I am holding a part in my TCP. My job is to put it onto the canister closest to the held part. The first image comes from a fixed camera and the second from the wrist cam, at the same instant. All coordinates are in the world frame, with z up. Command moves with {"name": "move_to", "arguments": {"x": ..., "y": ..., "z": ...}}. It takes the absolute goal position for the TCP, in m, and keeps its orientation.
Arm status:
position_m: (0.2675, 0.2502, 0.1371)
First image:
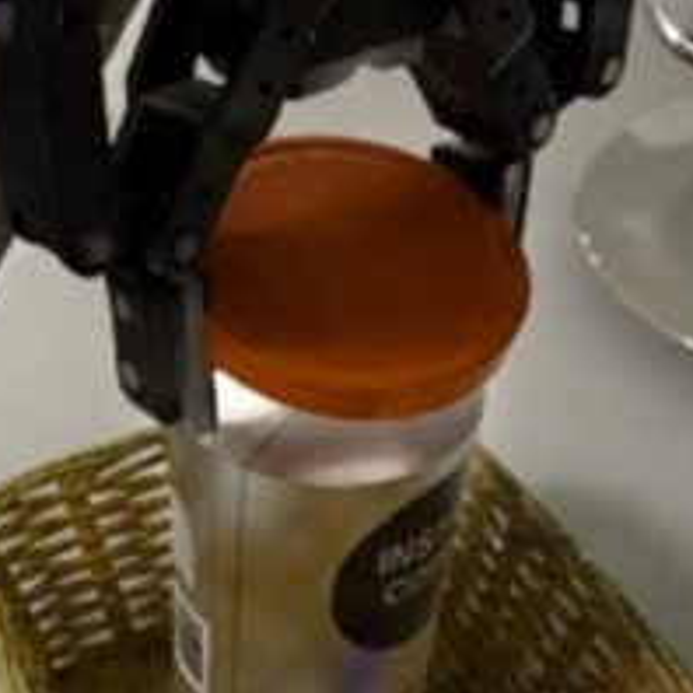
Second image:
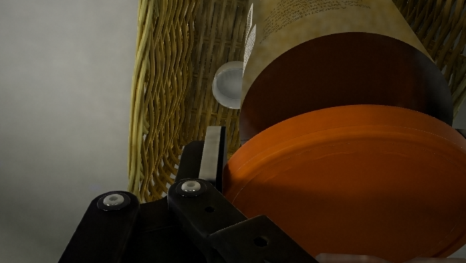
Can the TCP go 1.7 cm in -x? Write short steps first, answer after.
Now at (0.2675, 0.2502, 0.1371)
Move by (-0.0170, 0.0000, 0.0000)
x: 0.2675 - 0.0170 = 0.2505
y: 0.2502 + 0.0000 = 0.2502
z: 0.1371 + 0.0000 = 0.1371
Answer: {"name": "move_to", "arguments": {"x": 0.2505, "y": 0.2502, "z": 0.1371}}
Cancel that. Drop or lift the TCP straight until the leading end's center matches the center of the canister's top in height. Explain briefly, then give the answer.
Now at (0.2675, 0.2502, 0.1371)
Move by (0.0000, 0.0000, -0.0295)
x: 0.2675 + 0.0000 = 0.2675
y: 0.2502 + 0.0000 = 0.2502
z: 0.1371 - 0.0295 = 0.1076
Answer: {"name": "move_to", "arguments": {"x": 0.2675, "y": 0.2502, "z": 0.1076}}
